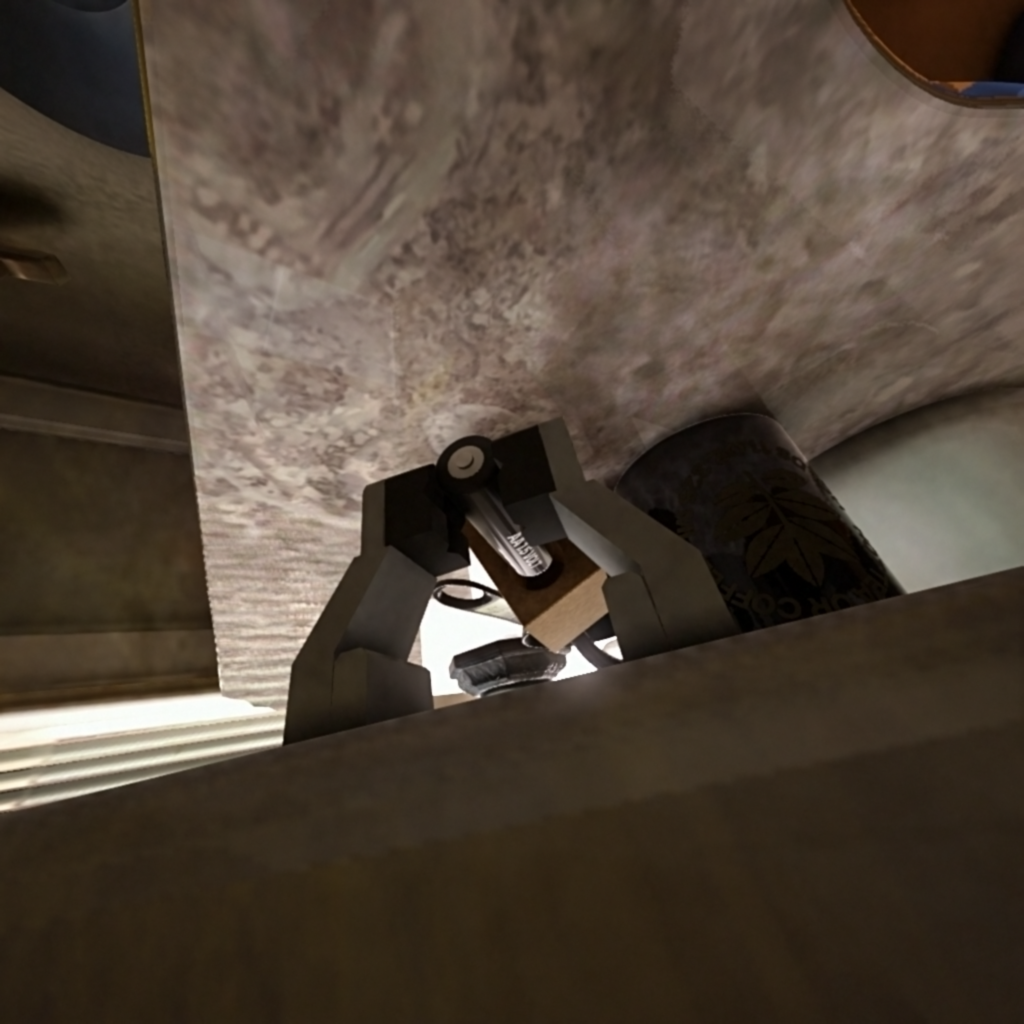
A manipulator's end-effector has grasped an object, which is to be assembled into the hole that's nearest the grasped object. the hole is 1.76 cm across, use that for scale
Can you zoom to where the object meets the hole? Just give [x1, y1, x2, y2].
[450, 440, 630, 620]
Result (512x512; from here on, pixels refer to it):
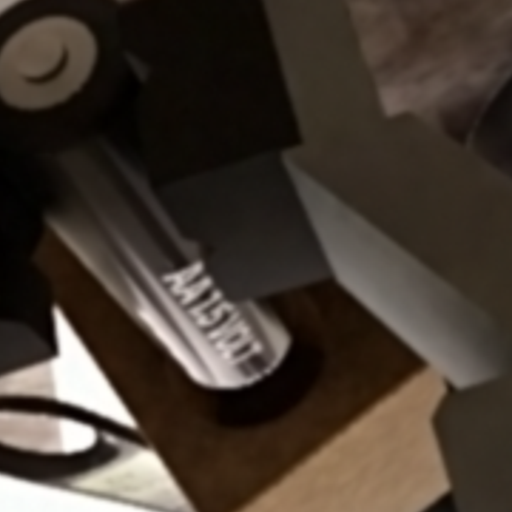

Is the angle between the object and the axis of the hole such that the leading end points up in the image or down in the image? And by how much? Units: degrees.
0°

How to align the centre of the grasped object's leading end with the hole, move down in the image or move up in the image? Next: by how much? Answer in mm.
Down, 2 mm

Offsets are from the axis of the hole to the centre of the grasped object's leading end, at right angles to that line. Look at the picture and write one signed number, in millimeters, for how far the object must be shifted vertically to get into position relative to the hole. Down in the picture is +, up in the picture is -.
+2 mm

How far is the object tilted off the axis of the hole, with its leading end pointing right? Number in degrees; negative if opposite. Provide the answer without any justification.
+1

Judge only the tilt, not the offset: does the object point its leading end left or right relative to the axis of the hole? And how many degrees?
Right, 1°

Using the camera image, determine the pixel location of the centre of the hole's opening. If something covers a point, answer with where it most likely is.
(243, 347)

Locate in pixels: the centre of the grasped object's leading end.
(231, 325)

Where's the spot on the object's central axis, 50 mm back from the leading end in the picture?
(41, 58)

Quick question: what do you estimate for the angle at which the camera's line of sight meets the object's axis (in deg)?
27°

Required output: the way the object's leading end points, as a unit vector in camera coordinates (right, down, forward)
[0.30, 0.46, 0.84]

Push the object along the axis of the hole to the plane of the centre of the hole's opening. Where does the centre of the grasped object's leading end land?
(236, 333)
